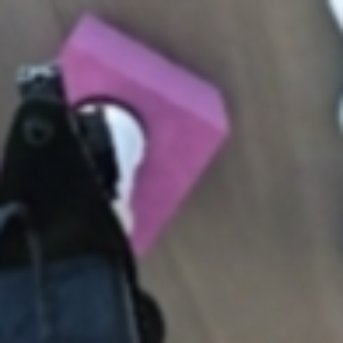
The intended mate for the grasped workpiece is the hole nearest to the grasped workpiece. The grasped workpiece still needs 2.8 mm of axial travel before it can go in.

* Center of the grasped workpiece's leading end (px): (103, 141)
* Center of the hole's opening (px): (101, 137)
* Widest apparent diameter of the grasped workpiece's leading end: 82 px
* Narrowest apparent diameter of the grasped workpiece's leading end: 72 px
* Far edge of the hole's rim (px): (91, 177)
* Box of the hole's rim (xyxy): [57, 95, 146, 178]
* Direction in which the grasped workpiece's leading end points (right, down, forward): [0.11, -0.32, 0.94]
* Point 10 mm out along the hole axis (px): (98, 149)
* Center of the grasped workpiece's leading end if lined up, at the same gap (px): (101, 140)
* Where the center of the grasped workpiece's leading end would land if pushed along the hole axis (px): (104, 138)
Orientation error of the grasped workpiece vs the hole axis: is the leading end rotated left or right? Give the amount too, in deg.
1 degree right
